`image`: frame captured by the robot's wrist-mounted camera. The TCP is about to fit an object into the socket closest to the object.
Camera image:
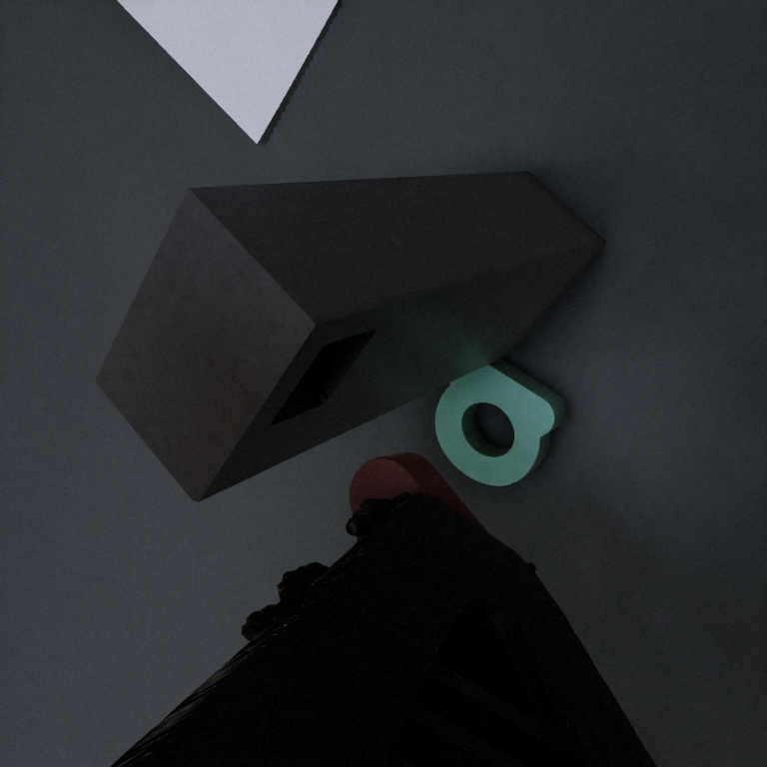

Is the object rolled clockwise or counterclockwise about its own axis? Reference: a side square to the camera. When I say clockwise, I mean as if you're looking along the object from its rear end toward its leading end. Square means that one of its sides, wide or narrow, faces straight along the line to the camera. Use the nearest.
counterclockwise
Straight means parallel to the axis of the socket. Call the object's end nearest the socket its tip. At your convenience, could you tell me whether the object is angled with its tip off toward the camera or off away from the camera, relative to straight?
Away
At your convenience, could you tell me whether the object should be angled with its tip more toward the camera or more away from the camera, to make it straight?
Toward
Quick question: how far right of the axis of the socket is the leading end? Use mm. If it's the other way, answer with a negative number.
-2.6
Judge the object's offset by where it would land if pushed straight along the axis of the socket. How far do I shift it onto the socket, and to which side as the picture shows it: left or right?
2.6 mm to the right
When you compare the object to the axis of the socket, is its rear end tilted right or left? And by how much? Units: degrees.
left, 4.0 degrees
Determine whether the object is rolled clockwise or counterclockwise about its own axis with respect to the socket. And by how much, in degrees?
clockwise, 9.5 degrees
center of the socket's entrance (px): [323, 377]
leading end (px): [373, 464]
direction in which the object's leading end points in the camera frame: [-0.60, -0.72, 0.35]
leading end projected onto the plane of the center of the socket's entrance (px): [307, 392]
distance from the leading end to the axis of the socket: 2.6 mm
